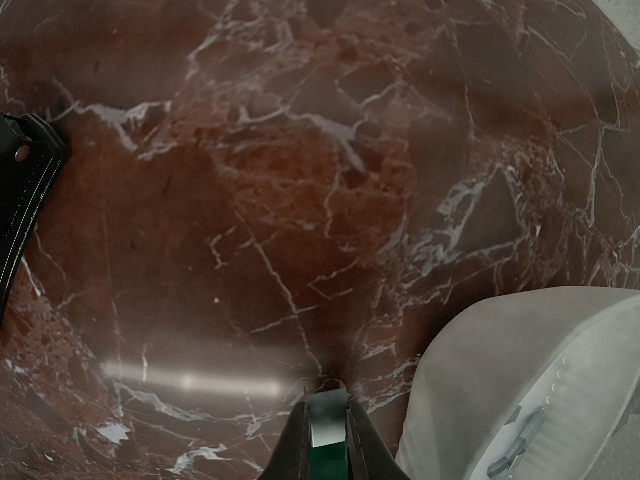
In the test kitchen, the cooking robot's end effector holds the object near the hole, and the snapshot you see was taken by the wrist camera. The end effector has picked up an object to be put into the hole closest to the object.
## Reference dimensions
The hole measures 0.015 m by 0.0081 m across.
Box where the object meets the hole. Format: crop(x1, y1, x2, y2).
crop(260, 350, 390, 480)
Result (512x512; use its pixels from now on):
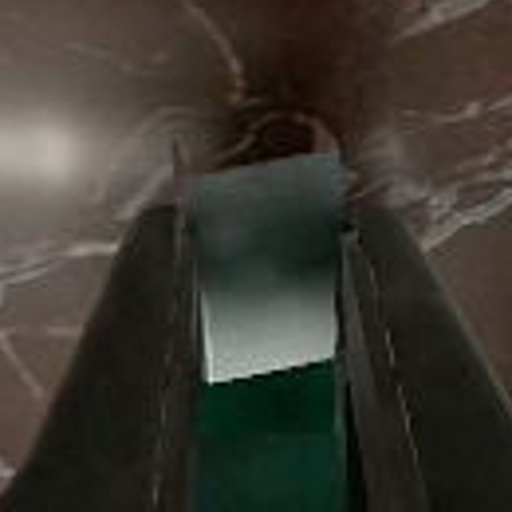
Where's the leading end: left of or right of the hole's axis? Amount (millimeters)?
right, 0.3 mm
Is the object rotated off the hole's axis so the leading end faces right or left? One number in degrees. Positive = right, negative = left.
3.7
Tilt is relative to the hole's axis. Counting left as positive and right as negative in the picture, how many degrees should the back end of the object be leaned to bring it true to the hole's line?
-3.7°
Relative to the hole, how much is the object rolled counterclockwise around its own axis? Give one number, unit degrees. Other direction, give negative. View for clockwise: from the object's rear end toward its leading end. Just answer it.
15.3
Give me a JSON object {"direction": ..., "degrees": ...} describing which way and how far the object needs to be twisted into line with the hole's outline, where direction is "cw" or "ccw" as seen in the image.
{"direction": "cw", "degrees": 15.3}
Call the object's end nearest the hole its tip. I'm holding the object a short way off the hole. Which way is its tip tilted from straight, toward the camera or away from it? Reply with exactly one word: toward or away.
toward
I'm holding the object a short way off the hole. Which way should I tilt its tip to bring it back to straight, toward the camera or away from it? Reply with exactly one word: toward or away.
away
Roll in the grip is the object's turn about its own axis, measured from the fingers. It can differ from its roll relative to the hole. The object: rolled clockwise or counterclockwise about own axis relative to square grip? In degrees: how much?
counterclockwise, 13.5 deg
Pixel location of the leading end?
(266, 349)
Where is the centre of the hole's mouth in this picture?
(262, 403)
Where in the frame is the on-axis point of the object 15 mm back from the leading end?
(259, 223)
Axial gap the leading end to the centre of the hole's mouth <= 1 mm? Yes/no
no
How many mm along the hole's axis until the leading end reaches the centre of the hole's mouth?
9.8 mm
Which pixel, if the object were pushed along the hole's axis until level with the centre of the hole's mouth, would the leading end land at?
(264, 415)
